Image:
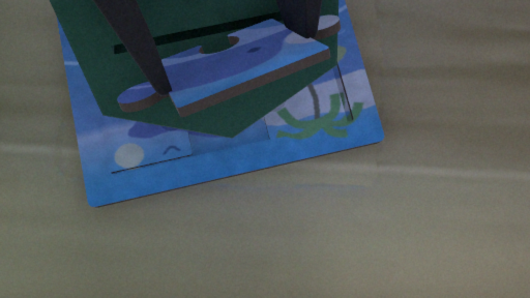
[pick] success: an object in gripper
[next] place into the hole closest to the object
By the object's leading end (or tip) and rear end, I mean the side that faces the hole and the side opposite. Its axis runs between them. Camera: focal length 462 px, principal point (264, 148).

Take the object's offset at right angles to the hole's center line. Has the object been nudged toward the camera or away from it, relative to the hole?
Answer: Toward it
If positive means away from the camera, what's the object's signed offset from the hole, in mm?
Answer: -3.3 mm
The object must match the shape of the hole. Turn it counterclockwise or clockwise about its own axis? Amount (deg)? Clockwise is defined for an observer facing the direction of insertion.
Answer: clockwise, 5°
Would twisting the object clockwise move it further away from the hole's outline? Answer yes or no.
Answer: No
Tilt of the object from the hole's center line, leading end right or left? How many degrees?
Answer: left, 11°
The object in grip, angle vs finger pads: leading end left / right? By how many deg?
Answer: 0°
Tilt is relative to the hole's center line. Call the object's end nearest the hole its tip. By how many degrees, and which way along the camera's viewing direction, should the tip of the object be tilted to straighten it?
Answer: 16° toward the camera
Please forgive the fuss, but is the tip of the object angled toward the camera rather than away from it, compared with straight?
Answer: No
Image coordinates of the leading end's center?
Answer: (214, 44)
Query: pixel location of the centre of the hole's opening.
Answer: (210, 30)
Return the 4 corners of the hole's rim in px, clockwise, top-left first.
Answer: (110, 45), (305, 6), (305, 15), (114, 54)
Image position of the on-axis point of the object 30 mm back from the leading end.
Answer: (245, 70)
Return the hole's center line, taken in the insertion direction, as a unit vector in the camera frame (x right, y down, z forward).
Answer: [-0.22, -0.69, 0.69]
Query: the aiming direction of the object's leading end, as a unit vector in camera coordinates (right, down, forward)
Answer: [-0.35, -0.42, 0.84]
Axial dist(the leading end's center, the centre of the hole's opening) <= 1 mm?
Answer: no
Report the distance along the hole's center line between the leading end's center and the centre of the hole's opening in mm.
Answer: 13.9 mm
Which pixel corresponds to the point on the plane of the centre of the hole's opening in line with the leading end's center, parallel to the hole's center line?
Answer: (208, 21)
